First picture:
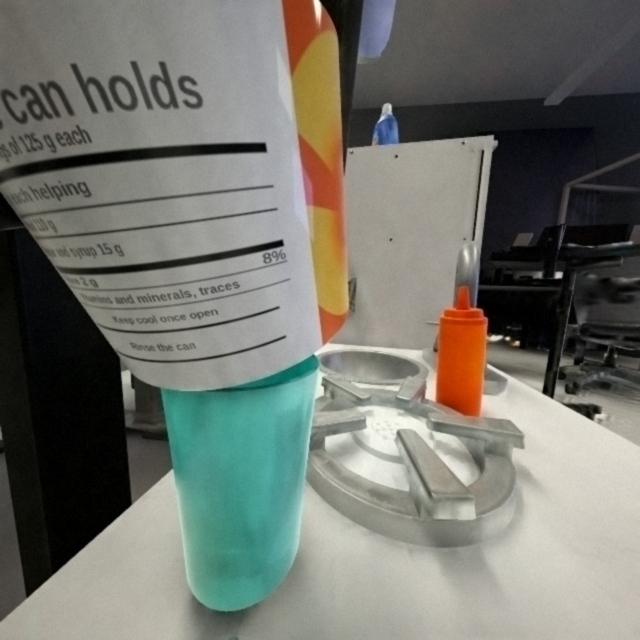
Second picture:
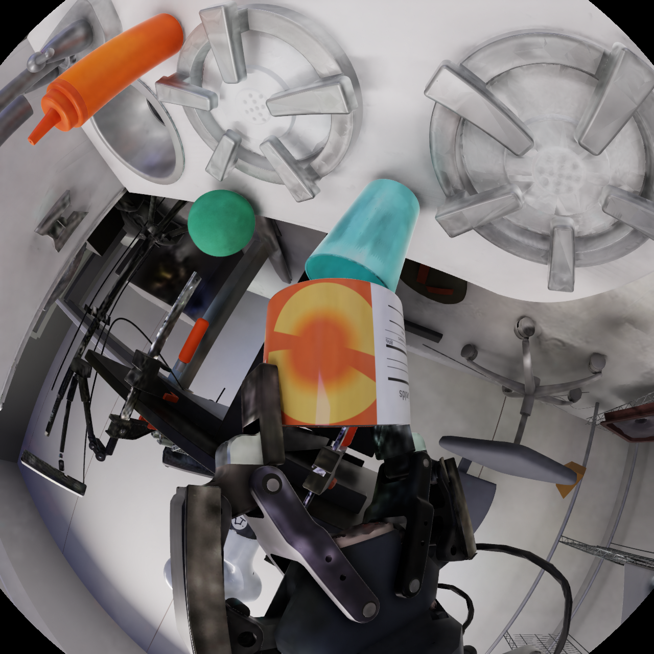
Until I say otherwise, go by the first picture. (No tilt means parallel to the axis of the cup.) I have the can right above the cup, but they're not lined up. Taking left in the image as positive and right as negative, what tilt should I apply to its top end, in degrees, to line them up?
-15°

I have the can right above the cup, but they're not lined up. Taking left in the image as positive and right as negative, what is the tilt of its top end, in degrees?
15°

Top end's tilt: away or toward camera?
toward
